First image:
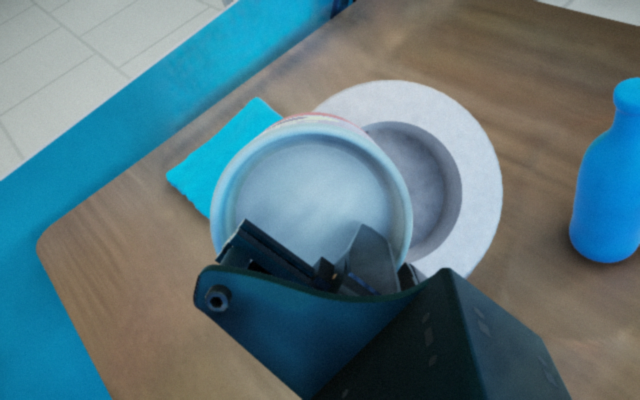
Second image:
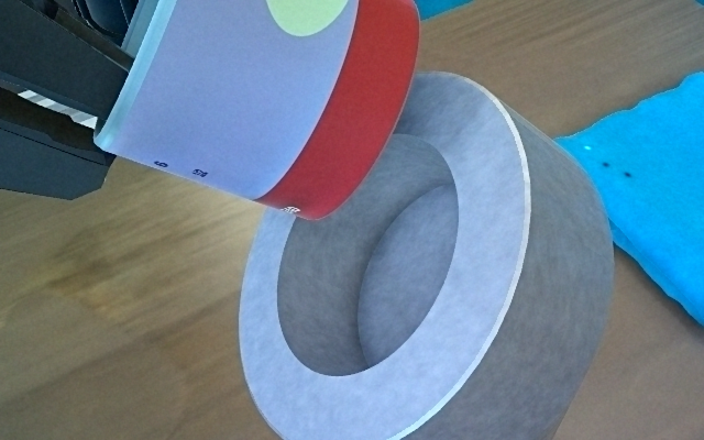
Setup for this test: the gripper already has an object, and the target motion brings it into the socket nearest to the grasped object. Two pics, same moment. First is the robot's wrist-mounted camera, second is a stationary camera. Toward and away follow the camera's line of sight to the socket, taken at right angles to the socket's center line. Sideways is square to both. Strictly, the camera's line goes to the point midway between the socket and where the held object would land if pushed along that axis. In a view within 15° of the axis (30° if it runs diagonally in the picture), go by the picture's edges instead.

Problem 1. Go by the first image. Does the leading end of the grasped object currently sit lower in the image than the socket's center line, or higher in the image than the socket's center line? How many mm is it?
3 mm higher
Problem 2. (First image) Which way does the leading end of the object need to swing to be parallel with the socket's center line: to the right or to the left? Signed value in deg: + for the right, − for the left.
-1
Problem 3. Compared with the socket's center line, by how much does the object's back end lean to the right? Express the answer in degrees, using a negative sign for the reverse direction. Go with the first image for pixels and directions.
-1
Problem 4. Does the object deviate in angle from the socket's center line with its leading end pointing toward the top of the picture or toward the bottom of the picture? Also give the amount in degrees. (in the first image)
14 deg up
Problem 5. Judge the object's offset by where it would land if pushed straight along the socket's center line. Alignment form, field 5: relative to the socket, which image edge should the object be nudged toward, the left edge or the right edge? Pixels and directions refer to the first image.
Right edge
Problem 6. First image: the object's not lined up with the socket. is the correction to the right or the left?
to the right
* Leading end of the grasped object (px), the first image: [314, 186]
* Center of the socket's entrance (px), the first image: [390, 193]
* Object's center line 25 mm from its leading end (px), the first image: [312, 201]
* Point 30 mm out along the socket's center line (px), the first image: [402, 194]
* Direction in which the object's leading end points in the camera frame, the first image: [0.01, -0.26, 0.97]
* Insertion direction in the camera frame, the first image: [-0.02, -0.02, 1.00]
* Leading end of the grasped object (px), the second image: [350, 107]
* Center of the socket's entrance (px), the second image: [357, 249]
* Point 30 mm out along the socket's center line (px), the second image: [267, 207]
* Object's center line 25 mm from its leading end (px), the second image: [265, 68]
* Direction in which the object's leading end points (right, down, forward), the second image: [0.85, 0.33, 0.41]
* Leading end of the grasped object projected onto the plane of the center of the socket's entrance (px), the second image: [384, 128]
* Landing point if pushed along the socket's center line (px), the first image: [313, 186]
